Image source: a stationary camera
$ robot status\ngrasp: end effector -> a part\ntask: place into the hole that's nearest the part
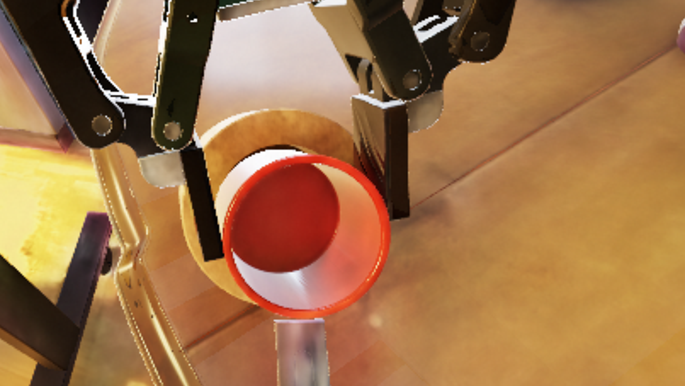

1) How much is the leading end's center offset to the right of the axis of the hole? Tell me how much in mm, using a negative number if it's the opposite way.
-2

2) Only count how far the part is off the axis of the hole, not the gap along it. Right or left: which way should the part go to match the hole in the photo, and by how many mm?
Right, 2 mm

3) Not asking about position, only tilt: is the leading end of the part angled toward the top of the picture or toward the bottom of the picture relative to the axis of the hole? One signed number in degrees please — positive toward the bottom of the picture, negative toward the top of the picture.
-1

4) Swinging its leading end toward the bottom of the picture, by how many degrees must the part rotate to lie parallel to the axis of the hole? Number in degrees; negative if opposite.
1

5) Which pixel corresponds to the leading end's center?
(278, 213)

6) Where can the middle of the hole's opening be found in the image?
(282, 209)

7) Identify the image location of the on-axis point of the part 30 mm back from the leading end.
(301, 233)

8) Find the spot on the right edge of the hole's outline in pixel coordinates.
(348, 209)

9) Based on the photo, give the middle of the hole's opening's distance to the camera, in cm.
17.8 cm

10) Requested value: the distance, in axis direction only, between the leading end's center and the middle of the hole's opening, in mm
1 mm

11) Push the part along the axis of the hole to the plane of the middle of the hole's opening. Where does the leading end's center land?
(277, 212)
